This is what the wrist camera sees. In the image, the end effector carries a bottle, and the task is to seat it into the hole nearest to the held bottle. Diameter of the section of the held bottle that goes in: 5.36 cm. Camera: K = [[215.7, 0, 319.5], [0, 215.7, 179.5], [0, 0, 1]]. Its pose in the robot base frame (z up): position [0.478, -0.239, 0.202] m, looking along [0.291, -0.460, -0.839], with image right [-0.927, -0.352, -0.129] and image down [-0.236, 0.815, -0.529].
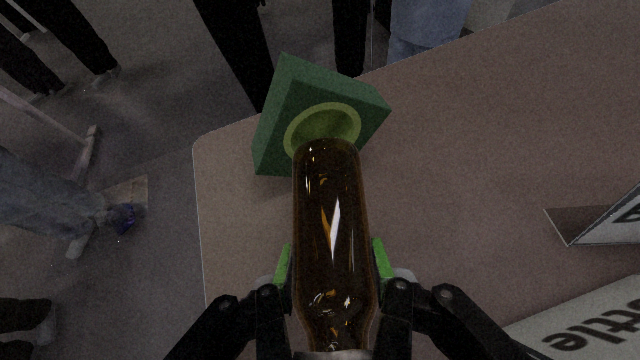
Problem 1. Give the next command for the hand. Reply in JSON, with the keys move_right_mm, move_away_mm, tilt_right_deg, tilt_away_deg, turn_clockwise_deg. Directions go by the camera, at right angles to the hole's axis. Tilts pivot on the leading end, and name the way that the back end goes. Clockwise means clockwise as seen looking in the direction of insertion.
{"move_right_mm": 3.2, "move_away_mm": -1.9, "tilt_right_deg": 17, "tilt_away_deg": -7, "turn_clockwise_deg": 0}

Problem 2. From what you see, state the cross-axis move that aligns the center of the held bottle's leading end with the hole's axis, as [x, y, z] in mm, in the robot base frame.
[-2.3, -1.8, 2.4]

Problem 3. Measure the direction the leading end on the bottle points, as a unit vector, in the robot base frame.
[0.37, -0.91, 0.17]
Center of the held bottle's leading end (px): (325, 152)
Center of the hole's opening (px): (323, 137)
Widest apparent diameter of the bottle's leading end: 61 px
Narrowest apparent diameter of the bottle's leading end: 31 px
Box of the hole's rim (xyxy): [291, 109, 354, 160]
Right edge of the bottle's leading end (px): (356, 147)
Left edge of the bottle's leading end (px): (296, 157)
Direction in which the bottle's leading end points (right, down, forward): [-0.05, -0.92, 0.39]
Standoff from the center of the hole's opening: 14 mm
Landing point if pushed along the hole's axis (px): (320, 140)
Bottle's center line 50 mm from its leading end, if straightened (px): (348, 206)
